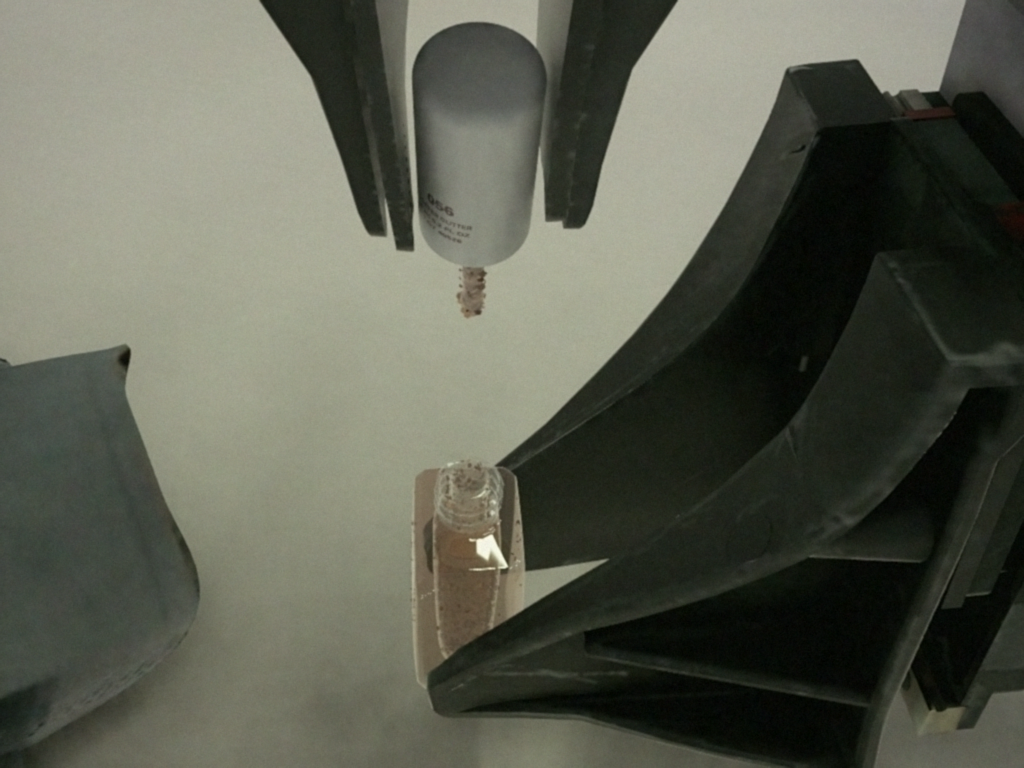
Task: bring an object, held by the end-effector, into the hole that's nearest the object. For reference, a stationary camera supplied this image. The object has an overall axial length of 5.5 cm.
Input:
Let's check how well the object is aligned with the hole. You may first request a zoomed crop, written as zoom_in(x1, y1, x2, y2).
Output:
zoom_in(160, 180, 630, 650)
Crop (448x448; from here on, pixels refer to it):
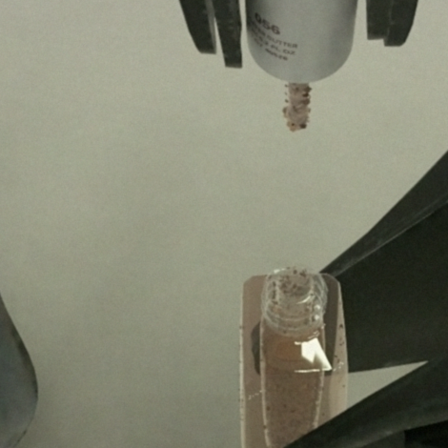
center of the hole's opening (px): (294, 282)
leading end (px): (296, 124)
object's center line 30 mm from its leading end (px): (300, 19)
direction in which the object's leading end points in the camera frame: [-0.05, 0.40, 0.91]
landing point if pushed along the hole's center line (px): (294, 275)
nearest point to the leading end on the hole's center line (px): (297, 131)

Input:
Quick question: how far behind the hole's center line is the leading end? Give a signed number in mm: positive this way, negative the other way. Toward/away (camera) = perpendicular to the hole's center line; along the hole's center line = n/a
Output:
1.8

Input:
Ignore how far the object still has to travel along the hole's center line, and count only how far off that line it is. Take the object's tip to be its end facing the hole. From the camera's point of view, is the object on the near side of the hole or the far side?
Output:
The far side.

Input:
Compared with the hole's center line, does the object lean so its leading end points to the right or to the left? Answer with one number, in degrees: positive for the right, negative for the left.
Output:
-0.5

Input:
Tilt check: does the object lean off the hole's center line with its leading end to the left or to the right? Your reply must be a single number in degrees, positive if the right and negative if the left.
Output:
-0.5

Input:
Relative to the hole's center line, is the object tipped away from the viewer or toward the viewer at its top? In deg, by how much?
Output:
toward, 23.8 degrees
